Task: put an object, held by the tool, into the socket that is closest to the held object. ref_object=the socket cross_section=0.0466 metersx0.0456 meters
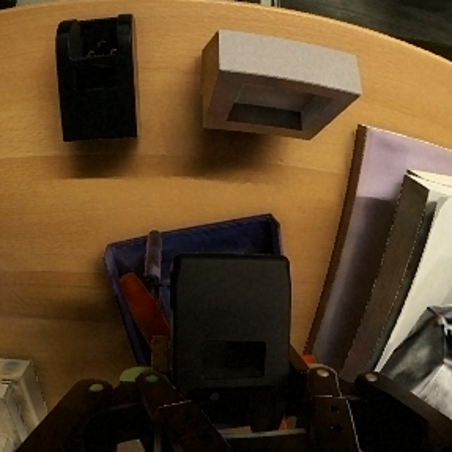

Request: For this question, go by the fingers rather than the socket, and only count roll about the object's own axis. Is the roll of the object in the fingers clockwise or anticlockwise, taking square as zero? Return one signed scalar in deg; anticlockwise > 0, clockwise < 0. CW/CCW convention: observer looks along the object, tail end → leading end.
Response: 1
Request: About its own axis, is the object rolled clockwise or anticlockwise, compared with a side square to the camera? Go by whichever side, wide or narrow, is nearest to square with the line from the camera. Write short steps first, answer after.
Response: Across its leading end, its midline runs from [172, 257] to [272, 259]
Square to the camera, that would run from [173, 258] to [274, 258]
So it's rolled about 10° clockwise
Final answer: Clockwise
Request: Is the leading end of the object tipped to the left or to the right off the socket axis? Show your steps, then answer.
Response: Leading end at [224, 257]
50 mm back along its center line: [222, 373]
If it were straight, that would be at [217, 373]
The difference has a component of 5.4 px to the right
At about 2.27 px/mm, that's 5.4 / 2.27 = 2.4 mm
Its tail end leans asin(2.4 / 50) = 3° that way, so its leading end points to the left
Final answer: Left
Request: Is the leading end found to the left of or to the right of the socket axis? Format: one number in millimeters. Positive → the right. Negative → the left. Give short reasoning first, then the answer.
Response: Leading end at [224, 257], socket at [276, 109]
Gap along the axis ≈ 81.9 mm
Pushed straight in, it lands at [225, 85]
Its miss has a component of 50.2 px to the left
Scale that way ≈ 2.01 px/mm
Offset = 50.2 / 2.01 = 25.0 mm
Final answer: -25.0
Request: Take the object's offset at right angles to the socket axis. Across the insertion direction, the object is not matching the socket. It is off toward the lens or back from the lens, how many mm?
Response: Toward the lens, 25.3 mm.
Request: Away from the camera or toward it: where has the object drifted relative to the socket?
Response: Toward it
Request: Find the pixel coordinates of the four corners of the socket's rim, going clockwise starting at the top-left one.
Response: [242, 82], [334, 98], [302, 131], [225, 121]
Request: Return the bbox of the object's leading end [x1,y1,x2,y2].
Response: [170, 252, 290, 262]
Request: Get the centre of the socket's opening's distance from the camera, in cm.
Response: 20.4 cm
